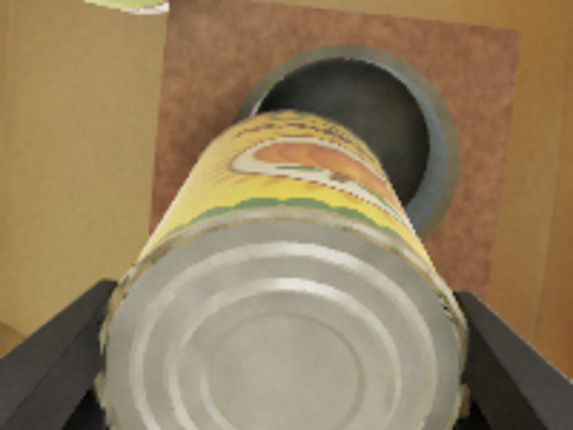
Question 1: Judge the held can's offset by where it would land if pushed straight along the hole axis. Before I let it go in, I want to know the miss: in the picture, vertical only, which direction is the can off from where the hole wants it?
Down
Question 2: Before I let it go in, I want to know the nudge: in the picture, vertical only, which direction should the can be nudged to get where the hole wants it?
Up
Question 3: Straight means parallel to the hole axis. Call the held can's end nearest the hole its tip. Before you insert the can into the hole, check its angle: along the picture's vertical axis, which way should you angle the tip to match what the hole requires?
Down
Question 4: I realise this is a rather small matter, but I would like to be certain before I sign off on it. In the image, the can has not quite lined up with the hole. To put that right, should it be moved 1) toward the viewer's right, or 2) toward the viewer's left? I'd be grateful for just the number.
1
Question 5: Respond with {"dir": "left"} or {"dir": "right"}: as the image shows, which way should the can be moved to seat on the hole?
{"dir": "right"}
